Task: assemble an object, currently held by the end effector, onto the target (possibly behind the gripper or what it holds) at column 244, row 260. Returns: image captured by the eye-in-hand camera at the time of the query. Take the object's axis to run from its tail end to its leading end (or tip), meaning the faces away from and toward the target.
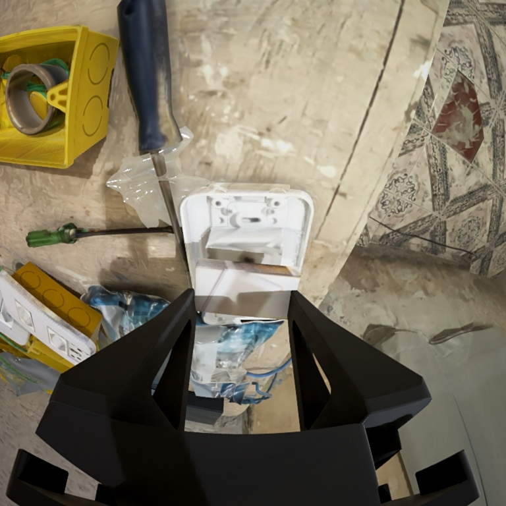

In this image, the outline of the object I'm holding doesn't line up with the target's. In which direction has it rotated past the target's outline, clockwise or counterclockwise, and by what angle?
Clockwise, 6°.
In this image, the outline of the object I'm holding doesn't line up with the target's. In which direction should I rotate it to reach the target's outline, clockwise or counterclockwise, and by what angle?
Counterclockwise, 6°.
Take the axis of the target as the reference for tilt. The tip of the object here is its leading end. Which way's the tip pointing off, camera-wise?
Away from the camera.
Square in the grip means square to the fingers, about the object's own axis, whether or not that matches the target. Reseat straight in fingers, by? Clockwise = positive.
-6°
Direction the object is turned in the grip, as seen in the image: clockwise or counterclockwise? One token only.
clockwise
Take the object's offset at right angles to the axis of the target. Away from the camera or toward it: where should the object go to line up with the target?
Away from it
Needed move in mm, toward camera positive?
-12.1 mm
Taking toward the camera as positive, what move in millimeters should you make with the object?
-12.1 mm
